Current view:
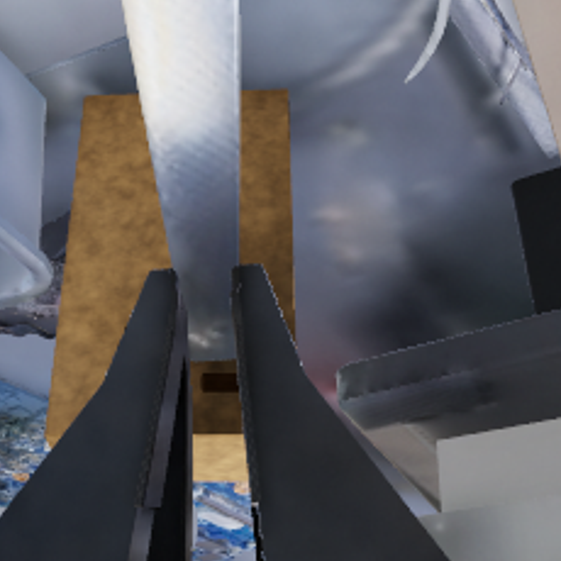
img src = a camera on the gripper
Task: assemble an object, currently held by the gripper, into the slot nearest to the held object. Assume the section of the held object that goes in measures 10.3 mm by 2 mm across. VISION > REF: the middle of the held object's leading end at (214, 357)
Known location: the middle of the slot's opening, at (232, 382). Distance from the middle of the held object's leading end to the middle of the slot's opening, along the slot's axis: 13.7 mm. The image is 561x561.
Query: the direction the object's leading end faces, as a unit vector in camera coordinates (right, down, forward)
[0.09, 0.60, 0.79]
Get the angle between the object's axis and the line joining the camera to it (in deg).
35
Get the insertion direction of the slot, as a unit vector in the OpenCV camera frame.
[0.09, 0.52, 0.85]
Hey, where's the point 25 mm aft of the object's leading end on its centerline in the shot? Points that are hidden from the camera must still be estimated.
(207, 270)
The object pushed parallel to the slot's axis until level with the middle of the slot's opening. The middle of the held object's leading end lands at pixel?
(218, 391)
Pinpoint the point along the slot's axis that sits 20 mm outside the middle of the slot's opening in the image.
(228, 331)
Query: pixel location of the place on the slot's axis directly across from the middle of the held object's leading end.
(229, 348)
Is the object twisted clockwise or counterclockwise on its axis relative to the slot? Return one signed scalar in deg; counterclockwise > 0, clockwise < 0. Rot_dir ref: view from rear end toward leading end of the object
4
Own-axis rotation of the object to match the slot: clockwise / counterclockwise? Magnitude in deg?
4° clockwise
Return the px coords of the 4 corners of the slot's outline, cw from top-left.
(200, 373), (263, 372), (264, 392), (200, 392)
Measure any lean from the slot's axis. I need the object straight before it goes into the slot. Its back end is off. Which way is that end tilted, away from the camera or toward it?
Away from the camera.
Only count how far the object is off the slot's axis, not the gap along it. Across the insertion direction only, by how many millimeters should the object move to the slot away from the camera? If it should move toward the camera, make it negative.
+1.8 mm
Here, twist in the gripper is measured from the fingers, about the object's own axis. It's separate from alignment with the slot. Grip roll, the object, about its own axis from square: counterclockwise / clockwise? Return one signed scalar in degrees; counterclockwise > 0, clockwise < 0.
1
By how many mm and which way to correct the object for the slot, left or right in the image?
2.9 mm right
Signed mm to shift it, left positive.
-2.9 mm
